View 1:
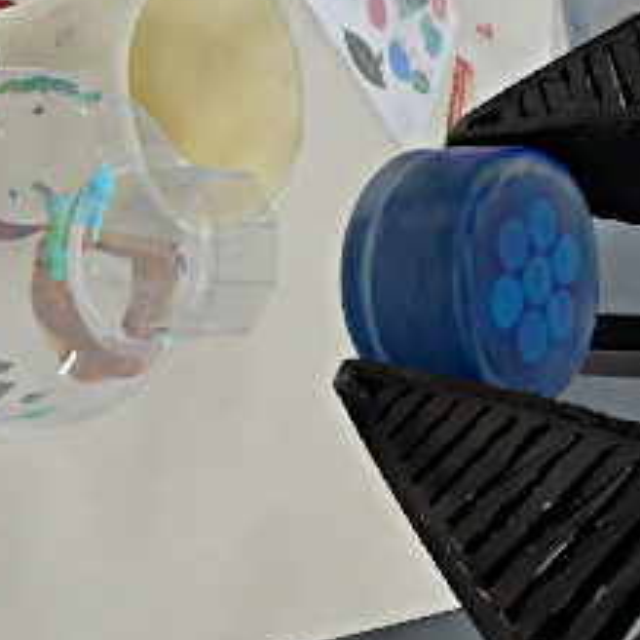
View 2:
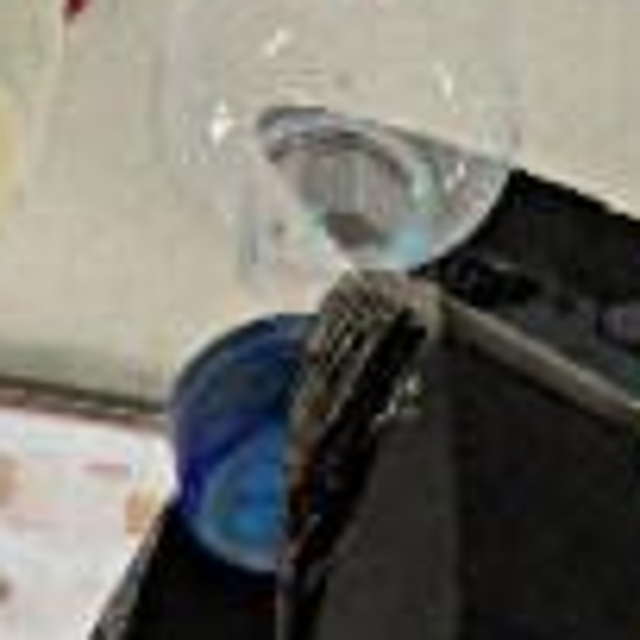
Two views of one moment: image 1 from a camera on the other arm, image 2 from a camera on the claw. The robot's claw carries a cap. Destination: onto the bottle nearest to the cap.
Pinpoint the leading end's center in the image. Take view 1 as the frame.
(423, 272)
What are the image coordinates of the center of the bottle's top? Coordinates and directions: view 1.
(229, 252)
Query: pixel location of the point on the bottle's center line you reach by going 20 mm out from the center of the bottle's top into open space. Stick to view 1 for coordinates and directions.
(349, 252)
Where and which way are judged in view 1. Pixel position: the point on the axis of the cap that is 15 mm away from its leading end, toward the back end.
(526, 279)
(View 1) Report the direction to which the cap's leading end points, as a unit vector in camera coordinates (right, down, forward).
[-0.67, 0.04, 0.74]
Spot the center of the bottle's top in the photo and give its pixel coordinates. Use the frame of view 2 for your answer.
(324, 269)
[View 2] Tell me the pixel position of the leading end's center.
(288, 403)
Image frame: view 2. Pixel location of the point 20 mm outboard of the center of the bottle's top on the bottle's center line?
(316, 367)
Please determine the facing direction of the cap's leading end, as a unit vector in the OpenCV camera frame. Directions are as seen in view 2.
[-0.11, -0.70, 0.71]
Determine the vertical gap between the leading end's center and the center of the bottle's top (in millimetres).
29.1 mm
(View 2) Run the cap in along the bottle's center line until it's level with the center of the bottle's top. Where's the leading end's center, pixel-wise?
(302, 255)
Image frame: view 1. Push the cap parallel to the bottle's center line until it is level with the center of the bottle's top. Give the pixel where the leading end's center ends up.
(243, 268)
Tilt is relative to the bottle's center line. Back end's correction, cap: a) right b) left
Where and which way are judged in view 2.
b
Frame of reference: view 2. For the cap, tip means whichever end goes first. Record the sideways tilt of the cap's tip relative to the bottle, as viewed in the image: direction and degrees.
Left, 12°
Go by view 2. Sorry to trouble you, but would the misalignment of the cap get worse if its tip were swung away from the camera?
Yes
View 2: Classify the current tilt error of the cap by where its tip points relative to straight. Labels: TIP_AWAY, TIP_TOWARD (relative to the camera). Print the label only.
TIP_AWAY
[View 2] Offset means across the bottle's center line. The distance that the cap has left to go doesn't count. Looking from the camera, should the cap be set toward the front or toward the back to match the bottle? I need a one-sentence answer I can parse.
It should be set toward the back.
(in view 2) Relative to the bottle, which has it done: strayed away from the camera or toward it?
toward
